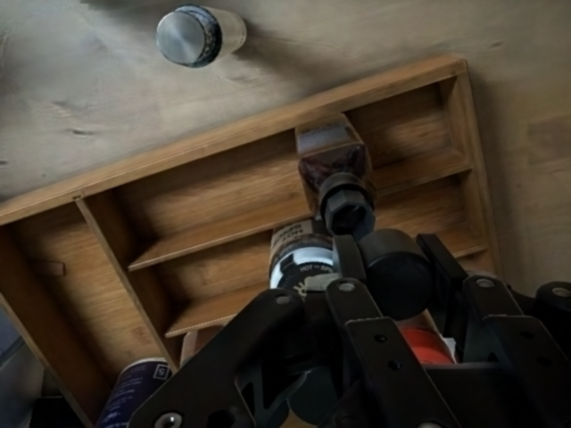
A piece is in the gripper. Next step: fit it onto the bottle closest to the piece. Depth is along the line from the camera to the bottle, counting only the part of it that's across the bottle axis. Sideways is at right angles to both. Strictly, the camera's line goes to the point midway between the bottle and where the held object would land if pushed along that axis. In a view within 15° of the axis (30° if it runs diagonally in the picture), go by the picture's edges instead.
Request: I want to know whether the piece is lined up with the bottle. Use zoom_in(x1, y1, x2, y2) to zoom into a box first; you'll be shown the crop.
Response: zoom_in(290, 170, 430, 310)
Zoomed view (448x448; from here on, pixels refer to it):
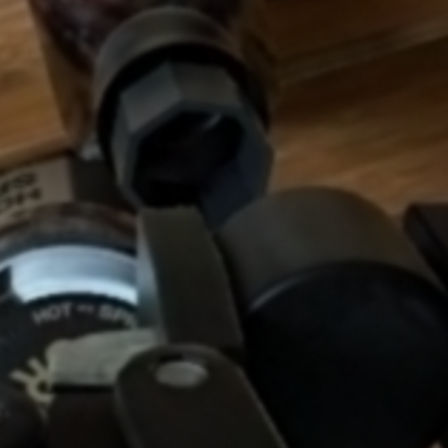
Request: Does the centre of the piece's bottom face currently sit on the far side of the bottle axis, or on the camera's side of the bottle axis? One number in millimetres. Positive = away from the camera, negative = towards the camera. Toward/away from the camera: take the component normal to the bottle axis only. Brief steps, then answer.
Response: Leading end at (304, 286), bottle at (197, 171)
Gap along the axis ≈ 32.8 mm
Pushed straight on, it lands at (256, 172)
Its miss has a component of 20.9 px away from the camera
Scale that way ≈ 6.53 px/mm
Offset = 20.9 / 6.53 = 3.2 mm
=> 3.2
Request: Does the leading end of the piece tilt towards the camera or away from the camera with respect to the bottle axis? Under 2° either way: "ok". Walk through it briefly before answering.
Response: Leading end at (304, 286)
20 mm back along its center line: (345, 376)
If it were straight, that would be at (343, 378)
The difference has a component of 1.5 px towards the camera
At about 8.07 px/mm, that's 1.5 / 8.07 = 0.2 mm
Its rear end leans asin(0.2 / 20) = 1° that way, so its leading end points away from the camera
=> ok
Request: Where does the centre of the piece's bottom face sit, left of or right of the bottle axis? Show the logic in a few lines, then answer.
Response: Leading end at (304, 286), bottle at (197, 171)
Gap along the axis ≈ 32.8 mm
Pushed straight on, it lands at (256, 172)
Its miss has a component of 55.0 px right
Scale that way ≈ 7.31 px/mm
Offset = 55.0 / 7.31 = 7.5 mm
=> Right
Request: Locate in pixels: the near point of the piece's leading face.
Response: (270, 192)
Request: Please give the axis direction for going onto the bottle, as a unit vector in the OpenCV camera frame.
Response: [0.00, -0.39, 0.92]
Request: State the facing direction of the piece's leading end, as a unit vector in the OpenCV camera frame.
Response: [-0.01, -0.38, 0.93]
